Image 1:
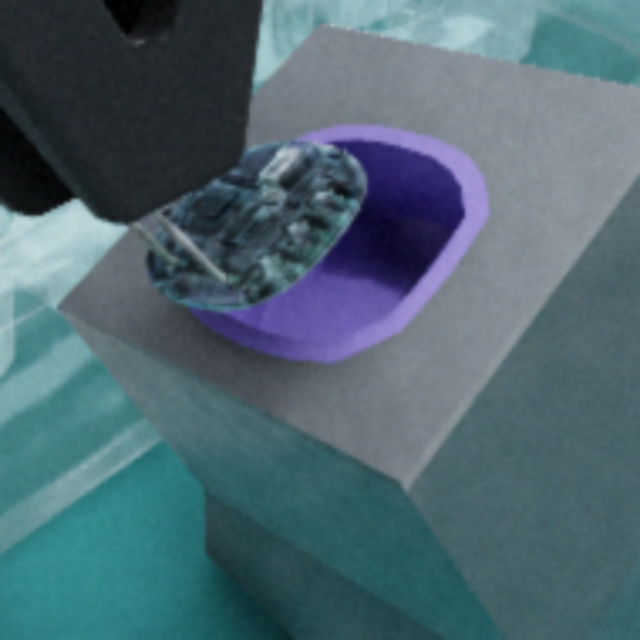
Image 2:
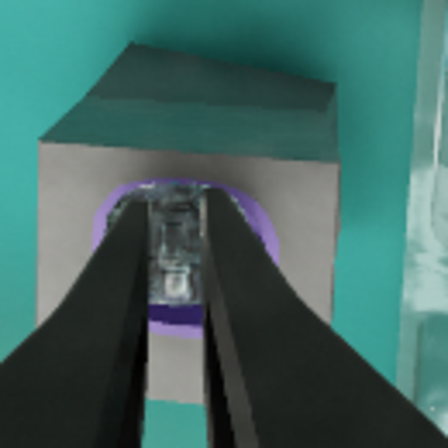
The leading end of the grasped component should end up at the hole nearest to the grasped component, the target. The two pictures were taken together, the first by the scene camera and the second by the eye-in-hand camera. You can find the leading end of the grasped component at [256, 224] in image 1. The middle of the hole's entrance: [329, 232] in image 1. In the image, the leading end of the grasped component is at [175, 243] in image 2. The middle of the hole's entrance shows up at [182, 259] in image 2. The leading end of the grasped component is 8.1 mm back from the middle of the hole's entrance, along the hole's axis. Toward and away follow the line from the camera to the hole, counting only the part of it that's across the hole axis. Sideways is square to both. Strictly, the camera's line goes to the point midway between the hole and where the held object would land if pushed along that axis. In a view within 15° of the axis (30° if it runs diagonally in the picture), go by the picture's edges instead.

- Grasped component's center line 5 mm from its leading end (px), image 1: [229, 187]
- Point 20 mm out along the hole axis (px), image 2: [167, 315]
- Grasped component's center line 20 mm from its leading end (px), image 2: [175, 304]
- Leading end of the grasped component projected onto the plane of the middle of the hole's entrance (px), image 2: [181, 224]
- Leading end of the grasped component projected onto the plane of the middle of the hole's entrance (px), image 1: [292, 279]
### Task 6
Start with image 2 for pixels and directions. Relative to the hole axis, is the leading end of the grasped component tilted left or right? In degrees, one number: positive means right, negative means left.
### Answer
-7
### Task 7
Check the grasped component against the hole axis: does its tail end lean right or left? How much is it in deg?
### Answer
Right, 7 degrees
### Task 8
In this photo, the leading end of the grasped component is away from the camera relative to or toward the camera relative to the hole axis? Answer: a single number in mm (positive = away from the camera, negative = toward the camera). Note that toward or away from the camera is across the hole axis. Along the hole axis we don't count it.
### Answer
-6
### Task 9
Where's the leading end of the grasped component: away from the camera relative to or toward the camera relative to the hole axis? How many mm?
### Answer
Toward, 6 mm
